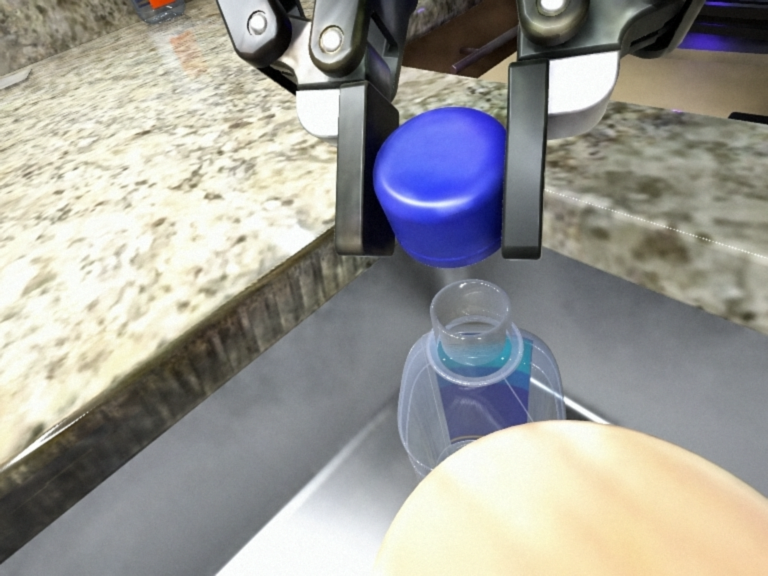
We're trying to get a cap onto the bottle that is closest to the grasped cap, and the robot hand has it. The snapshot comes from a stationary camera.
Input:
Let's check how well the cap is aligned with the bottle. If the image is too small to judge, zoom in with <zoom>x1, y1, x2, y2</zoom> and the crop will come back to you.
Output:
<zoom>280, 20, 680, 420</zoom>
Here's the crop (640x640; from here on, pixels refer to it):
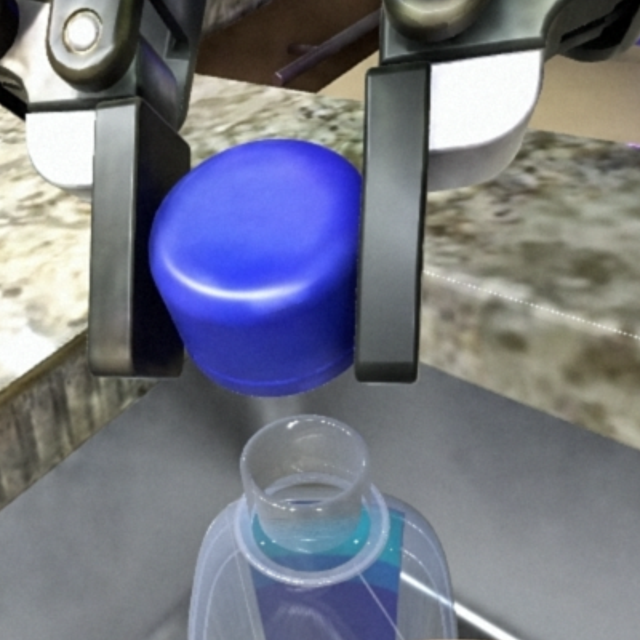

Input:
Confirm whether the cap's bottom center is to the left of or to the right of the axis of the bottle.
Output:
left

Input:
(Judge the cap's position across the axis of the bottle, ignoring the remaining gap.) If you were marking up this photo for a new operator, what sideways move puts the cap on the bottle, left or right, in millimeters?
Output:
Right, 2 mm

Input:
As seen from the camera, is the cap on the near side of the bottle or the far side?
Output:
near

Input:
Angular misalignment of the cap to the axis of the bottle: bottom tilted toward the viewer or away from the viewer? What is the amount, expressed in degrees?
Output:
away, 18°

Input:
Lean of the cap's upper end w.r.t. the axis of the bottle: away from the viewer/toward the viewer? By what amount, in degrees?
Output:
toward, 18°

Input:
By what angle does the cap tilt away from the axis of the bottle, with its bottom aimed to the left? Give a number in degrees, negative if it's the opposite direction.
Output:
-5

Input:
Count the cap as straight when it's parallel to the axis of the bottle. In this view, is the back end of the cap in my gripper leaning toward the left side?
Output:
Yes
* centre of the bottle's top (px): (304, 460)
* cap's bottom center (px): (278, 310)
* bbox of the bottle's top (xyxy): [240, 414, 370, 511]
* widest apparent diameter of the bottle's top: 131 px
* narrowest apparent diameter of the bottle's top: 96 px
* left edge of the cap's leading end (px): (182, 328)

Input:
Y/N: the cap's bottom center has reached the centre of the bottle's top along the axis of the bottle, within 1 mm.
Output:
no
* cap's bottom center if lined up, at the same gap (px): (288, 300)
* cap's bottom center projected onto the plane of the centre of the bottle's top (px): (296, 469)
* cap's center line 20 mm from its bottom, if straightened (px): (265, 192)
